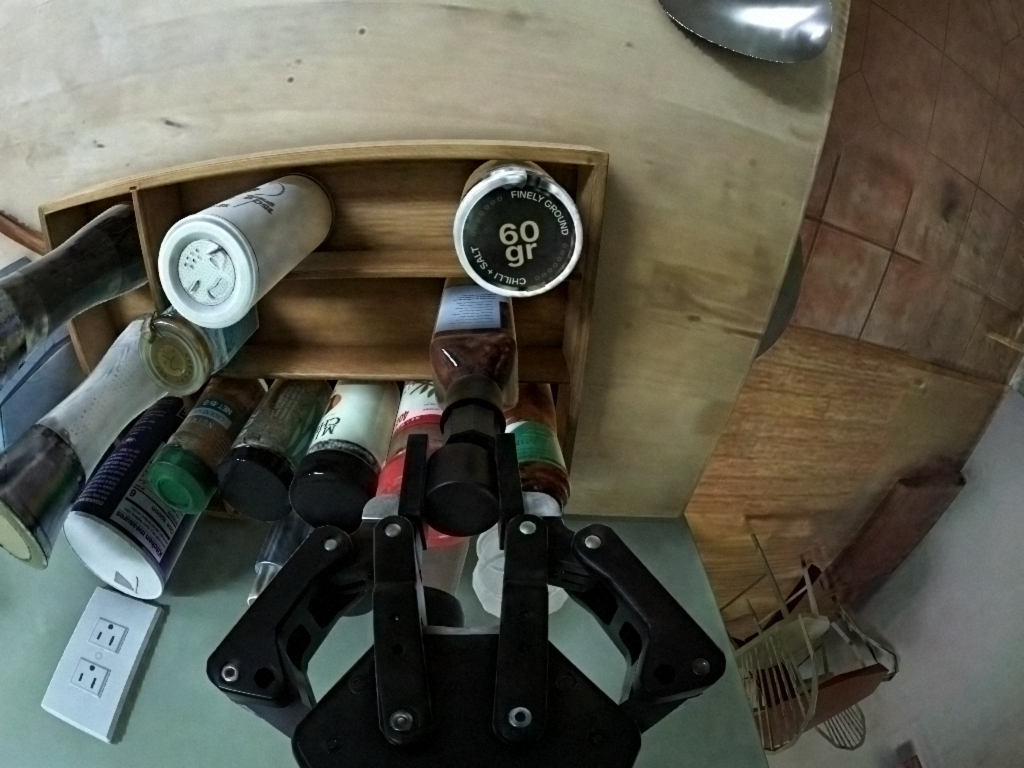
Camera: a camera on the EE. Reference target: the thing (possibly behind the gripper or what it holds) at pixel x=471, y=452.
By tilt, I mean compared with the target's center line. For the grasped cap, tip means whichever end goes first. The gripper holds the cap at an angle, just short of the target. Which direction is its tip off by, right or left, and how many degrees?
Left, 2 degrees

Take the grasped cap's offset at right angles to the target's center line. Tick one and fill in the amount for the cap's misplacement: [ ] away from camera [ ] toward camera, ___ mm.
Away from camera, 4.1 mm

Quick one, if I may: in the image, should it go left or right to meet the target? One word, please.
right
